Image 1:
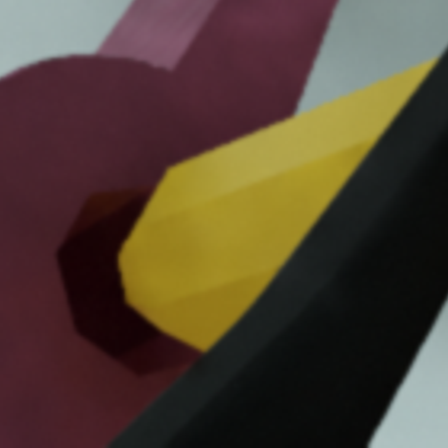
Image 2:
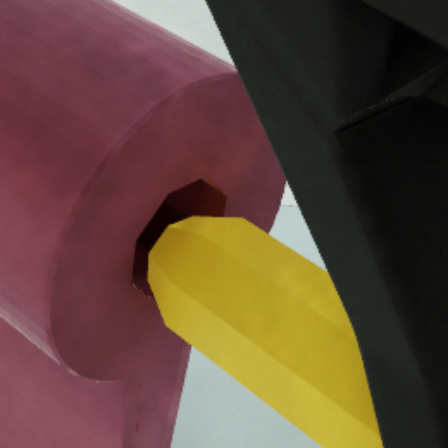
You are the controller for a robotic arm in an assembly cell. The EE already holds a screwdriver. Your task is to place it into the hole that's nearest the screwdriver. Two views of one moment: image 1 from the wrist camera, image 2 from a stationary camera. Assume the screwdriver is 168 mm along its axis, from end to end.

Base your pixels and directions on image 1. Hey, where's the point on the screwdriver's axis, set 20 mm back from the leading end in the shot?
[294, 227]
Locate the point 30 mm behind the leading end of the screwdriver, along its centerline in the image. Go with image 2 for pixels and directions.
[330, 361]
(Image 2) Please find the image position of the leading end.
[177, 253]
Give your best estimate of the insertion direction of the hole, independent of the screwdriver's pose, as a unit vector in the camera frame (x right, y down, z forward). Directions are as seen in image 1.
[-0.68, 0.43, 0.59]
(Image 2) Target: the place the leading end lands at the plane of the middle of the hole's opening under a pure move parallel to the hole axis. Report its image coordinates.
[172, 250]
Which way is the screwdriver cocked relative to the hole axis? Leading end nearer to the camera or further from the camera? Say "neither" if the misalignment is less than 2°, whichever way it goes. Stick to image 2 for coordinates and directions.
further
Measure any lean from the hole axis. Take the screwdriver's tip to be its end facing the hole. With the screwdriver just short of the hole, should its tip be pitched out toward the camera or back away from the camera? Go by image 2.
Out toward the camera
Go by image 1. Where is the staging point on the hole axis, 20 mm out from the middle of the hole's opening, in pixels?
[263, 210]
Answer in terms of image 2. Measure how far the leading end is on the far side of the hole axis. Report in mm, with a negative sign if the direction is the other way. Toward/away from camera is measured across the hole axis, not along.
0.0
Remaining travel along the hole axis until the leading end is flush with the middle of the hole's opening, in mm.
1.0 mm
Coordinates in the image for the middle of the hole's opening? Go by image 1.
[146, 277]
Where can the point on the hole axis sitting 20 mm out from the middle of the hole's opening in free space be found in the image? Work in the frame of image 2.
[285, 309]
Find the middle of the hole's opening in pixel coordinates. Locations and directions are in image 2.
[180, 239]
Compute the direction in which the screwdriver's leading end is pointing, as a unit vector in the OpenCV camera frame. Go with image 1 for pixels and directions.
[-0.73, 0.33, 0.61]
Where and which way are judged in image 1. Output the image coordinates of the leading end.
[167, 271]
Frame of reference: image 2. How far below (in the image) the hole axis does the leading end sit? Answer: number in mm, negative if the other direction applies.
+1.9
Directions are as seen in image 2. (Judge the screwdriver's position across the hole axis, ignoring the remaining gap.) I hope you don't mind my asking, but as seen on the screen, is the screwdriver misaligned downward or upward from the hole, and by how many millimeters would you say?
Downward, 1.9 mm
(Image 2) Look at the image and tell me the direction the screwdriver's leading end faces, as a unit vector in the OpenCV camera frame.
[-0.65, -0.51, 0.56]
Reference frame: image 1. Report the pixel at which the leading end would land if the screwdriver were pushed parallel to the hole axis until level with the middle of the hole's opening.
[161, 274]
